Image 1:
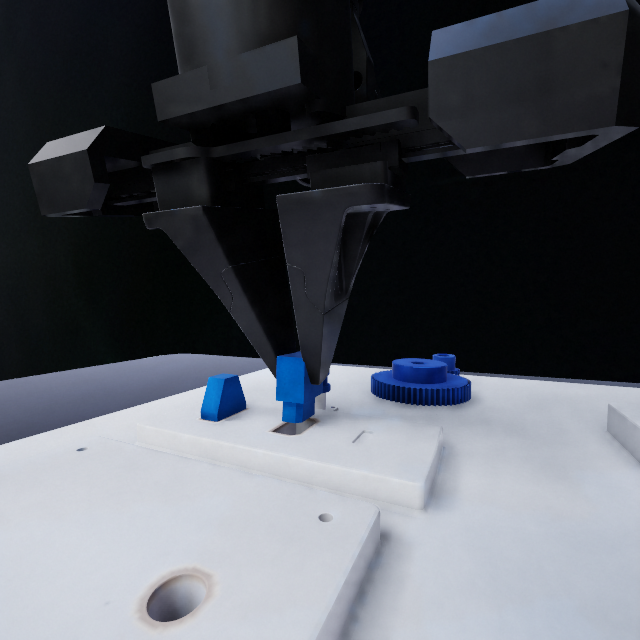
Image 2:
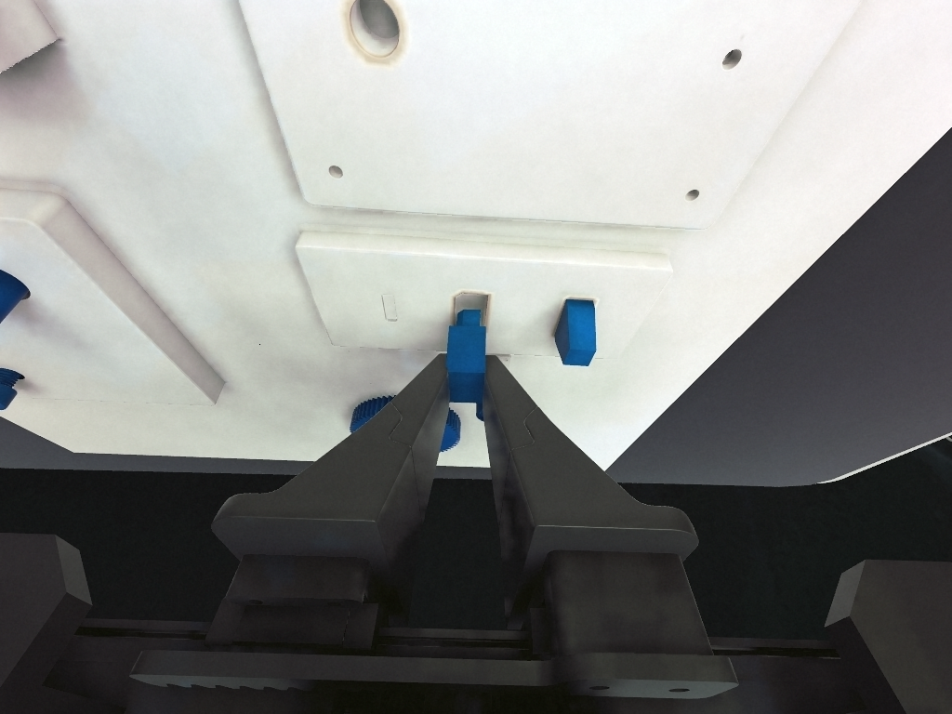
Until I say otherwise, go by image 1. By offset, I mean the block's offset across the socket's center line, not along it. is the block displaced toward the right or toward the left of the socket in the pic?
toward the right

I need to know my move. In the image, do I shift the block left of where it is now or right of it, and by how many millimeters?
Left of it, 1 mm

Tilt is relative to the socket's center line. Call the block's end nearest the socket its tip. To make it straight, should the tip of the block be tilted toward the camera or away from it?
The tip should be tilted 2° away from the camera.

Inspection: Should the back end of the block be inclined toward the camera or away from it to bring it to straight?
The back end should be inclined 2° toward the camera.

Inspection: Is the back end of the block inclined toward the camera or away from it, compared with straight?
The back end is inclined 2° away from the camera.

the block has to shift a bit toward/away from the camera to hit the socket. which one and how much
toward, 2 mm

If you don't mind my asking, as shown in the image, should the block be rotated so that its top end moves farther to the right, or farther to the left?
Its top end should move 2° farther to the left.

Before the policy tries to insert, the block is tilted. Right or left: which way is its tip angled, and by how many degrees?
Left, 2 degrees
